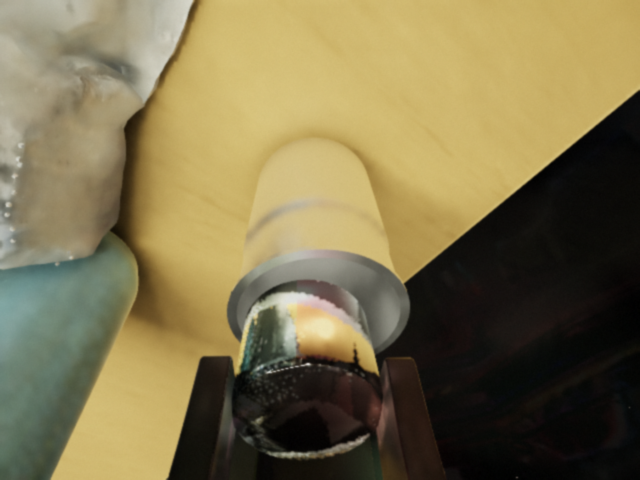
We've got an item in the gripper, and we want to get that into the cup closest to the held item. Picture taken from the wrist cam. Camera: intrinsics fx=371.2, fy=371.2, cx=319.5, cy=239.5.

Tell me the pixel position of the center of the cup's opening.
x=319, y=317
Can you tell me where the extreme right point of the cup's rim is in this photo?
x=399, y=315
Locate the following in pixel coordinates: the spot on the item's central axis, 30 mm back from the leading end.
x=307, y=414
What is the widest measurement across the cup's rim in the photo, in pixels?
163 px
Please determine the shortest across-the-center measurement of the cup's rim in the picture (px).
106 px
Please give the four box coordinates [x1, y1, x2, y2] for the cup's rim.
[236, 257, 399, 363]
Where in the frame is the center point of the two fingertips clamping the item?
x=308, y=377
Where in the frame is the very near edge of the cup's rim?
x=318, y=256
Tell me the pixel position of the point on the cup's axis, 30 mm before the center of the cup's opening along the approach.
x=323, y=409
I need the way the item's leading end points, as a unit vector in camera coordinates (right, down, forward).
[-0.05, -0.48, 0.88]
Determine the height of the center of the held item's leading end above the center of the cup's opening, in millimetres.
4 mm
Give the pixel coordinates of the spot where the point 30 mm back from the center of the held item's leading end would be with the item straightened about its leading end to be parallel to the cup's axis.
x=306, y=426
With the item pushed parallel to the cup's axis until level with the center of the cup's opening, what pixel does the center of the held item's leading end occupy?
x=306, y=316
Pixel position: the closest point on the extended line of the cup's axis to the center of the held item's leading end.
x=319, y=328
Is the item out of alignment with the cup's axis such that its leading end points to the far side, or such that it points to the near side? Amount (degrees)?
Far side, 10°
